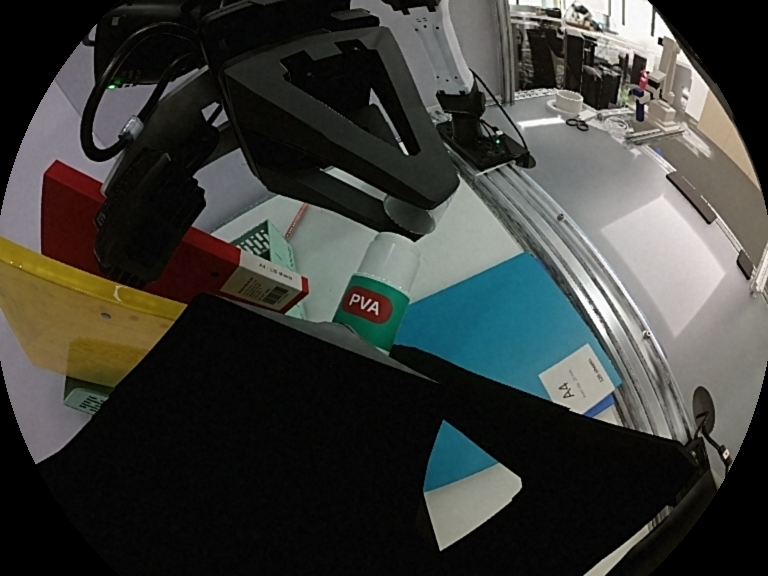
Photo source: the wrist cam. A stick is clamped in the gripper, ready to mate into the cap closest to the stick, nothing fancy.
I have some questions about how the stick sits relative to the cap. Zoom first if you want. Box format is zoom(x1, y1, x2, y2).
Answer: zoom(290, 140, 520, 370)
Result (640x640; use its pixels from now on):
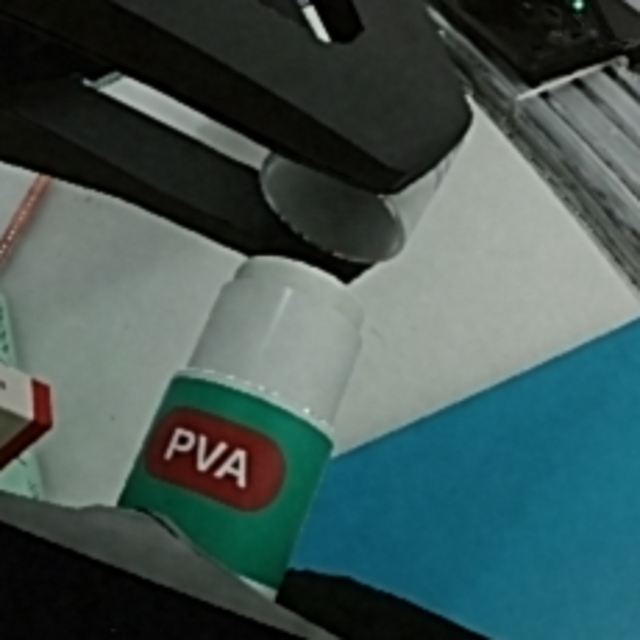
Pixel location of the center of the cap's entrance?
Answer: [330, 209]
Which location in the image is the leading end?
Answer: [302, 289]
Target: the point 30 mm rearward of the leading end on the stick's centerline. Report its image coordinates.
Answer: [203, 532]
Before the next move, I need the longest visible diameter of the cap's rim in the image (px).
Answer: 149 px
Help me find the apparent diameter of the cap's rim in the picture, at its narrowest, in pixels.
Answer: 78 px
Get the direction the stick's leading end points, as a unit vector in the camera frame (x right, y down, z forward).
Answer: [0.37, -0.90, 0.22]
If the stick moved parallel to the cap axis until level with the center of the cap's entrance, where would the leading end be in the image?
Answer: [342, 226]
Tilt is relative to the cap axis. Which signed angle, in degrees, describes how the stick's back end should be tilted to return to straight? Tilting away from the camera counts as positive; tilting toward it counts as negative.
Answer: -3°
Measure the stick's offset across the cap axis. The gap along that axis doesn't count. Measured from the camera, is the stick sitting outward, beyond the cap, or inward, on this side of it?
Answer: Outward
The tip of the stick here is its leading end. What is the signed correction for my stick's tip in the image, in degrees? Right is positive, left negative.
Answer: 9°
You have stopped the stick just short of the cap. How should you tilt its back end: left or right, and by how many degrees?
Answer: Left, 9°
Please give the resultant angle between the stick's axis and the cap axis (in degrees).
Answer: 9 deg
